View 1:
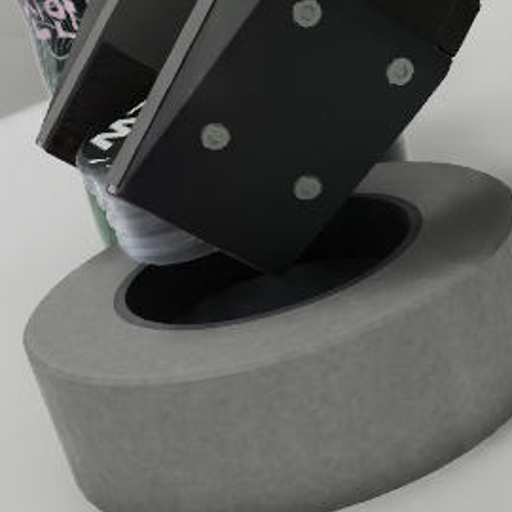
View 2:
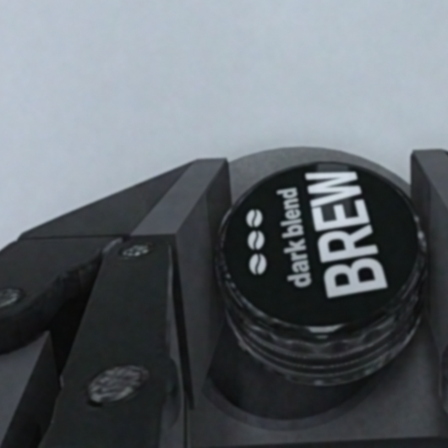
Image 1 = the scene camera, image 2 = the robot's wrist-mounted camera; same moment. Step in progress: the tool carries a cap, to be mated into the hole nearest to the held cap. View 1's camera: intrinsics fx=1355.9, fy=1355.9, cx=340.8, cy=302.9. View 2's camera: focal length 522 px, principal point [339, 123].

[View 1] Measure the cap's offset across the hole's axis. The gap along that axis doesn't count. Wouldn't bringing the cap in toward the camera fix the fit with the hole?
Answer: Yes

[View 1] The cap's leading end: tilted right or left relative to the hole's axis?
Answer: Right

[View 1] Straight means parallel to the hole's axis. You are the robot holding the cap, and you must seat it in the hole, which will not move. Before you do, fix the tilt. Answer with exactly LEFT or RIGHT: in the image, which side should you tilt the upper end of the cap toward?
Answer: RIGHT

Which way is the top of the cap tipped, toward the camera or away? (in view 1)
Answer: toward

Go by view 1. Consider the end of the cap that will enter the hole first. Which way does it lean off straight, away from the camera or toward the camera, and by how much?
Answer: Away from the camera, 3°

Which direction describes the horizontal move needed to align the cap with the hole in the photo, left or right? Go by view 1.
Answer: Right

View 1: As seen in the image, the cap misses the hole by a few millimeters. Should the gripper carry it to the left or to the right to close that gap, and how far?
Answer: To the right, 1.6 mm
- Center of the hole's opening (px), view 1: [267, 255]
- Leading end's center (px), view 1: [237, 195]
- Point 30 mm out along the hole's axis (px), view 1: [209, 65]
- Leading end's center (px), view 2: [325, 287]
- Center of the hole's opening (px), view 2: [291, 298]
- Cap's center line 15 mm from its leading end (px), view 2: [321, 243]
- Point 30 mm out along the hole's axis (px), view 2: [272, 244]
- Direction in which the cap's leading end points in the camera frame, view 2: [0.03, 0.74, 0.67]
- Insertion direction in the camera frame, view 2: [0.03, 0.57, 0.82]
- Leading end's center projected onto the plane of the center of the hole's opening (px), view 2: [327, 299]
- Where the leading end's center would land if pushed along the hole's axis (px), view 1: [252, 244]
